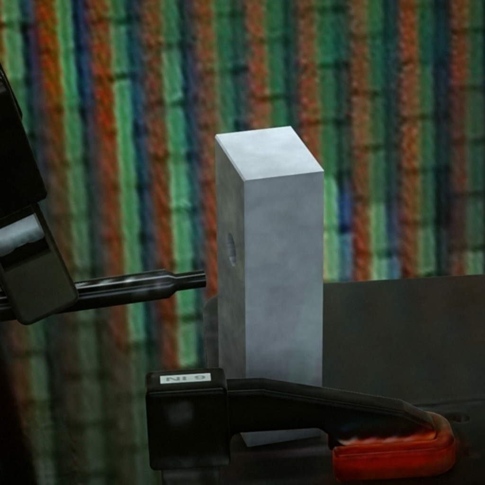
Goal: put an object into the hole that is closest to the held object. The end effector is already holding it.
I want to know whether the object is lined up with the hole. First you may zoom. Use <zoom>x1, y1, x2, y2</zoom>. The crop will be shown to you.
<zoom>100, 200, 280, 380</zoom>
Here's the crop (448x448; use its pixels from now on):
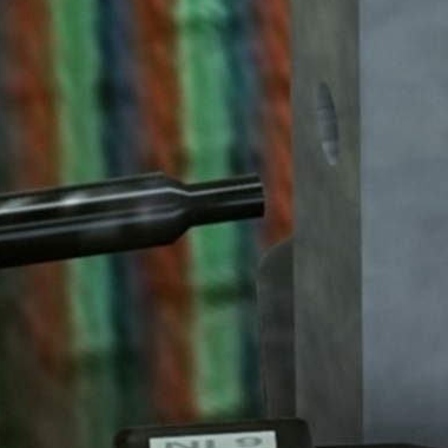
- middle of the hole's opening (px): (327,123)
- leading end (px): (259,195)
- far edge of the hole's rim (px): (318,125)
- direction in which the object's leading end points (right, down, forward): [0.96, -0.13, 0.23]
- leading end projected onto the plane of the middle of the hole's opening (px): (336,185)
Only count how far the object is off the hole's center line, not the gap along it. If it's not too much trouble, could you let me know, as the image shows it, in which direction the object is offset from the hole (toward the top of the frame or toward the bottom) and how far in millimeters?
Toward the bottom of the frame, 8.5 mm
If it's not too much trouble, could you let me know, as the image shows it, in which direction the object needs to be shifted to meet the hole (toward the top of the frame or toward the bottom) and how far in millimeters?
Toward the top of the frame, 8.5 mm
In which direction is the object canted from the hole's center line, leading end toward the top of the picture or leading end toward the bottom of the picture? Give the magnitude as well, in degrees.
0°
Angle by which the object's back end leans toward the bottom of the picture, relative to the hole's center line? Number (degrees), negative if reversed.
0
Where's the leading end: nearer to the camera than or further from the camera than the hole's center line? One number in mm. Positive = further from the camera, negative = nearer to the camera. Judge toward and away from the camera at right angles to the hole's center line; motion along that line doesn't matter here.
-0.5
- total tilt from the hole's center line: 1°
